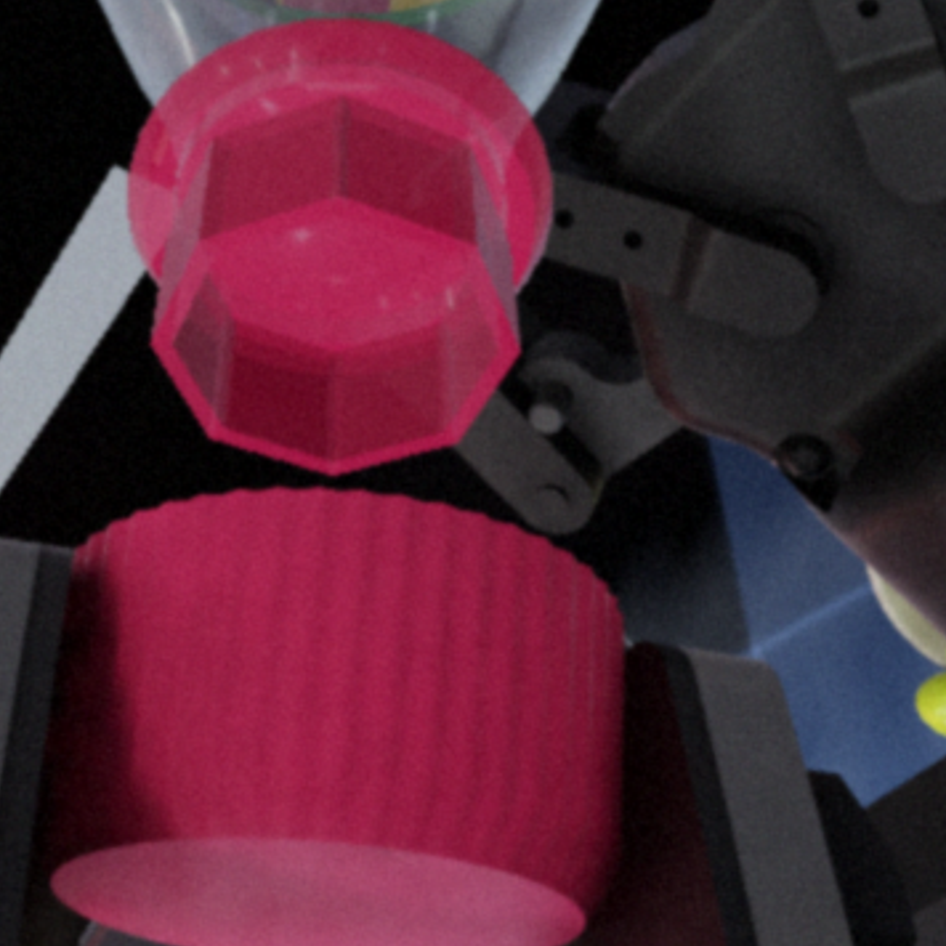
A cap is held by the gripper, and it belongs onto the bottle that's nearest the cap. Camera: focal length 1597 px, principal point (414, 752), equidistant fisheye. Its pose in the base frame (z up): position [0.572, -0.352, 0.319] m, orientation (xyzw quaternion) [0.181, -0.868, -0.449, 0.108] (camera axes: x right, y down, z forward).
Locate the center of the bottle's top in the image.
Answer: (336, 347)

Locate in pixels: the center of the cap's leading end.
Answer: (339, 623)

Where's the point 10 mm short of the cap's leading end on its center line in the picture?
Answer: (325, 800)

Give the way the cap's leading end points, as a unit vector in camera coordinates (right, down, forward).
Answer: [0.06, -0.94, 0.33]

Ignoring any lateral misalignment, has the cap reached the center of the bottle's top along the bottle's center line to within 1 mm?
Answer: No

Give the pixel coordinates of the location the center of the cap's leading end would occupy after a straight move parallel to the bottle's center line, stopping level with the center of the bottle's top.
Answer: (342, 293)

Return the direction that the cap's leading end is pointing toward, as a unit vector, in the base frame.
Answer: [0.04, -0.28, -0.96]

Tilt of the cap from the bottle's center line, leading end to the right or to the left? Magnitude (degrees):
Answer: 4° right

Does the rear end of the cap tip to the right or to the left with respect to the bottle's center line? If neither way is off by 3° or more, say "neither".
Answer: Left

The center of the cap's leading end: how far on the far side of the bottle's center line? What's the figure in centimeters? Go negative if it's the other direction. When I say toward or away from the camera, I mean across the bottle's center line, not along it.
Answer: -0.47

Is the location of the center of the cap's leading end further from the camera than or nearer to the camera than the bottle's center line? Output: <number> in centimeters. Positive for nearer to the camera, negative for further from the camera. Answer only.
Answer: 0.47

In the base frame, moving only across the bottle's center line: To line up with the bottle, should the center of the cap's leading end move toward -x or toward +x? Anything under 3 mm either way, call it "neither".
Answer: neither

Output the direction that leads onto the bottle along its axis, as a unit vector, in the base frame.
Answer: [0.00, 0.00, -1.00]

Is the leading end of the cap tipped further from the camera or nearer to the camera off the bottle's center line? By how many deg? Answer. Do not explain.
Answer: 16° nearer

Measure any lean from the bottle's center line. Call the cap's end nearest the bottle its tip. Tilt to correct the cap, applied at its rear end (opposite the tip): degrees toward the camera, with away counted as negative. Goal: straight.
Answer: 16°

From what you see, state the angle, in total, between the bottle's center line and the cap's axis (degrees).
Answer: 16
